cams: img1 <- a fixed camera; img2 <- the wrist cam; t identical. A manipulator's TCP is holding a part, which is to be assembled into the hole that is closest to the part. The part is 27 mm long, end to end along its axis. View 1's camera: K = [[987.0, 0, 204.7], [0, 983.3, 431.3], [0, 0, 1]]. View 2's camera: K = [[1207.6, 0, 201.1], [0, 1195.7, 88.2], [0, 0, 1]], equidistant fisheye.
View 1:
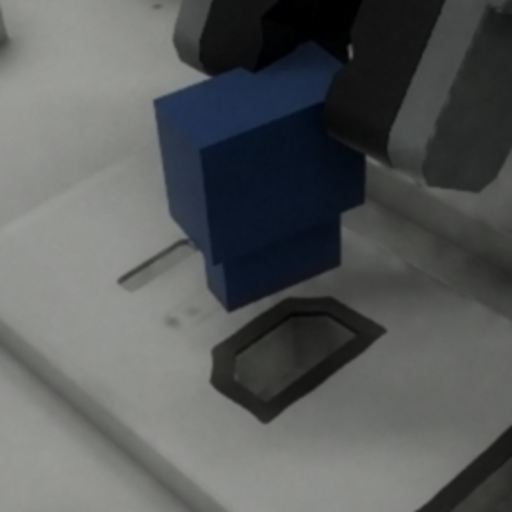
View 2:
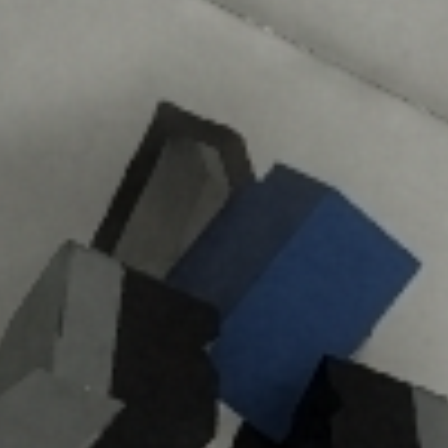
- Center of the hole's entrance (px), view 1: (288, 349)
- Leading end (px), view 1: (270, 272)
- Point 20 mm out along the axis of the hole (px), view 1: (285, 235)
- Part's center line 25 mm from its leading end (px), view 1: (259, 105)
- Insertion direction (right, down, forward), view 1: [0.08, 0.64, 0.76]
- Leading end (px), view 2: (225, 256)
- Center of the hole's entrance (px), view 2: (175, 216)
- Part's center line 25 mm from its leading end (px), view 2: (299, 313)
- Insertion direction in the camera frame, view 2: [-0.23, -0.08, 0.97]
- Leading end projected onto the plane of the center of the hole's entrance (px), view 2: (202, 236)
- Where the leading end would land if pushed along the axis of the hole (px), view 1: (273, 332)

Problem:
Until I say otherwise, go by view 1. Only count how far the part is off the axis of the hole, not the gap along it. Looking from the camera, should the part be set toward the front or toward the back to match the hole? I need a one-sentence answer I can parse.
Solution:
It should be set toward the front.

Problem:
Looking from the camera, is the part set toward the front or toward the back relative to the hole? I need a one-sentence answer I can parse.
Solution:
It is set toward the back.

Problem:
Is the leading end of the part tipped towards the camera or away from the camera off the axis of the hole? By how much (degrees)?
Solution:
0°

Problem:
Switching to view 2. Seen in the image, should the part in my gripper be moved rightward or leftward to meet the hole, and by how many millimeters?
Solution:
Leftward, 3.2 mm

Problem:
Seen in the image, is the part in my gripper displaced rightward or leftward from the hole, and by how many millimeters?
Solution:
Rightward, 3.2 mm
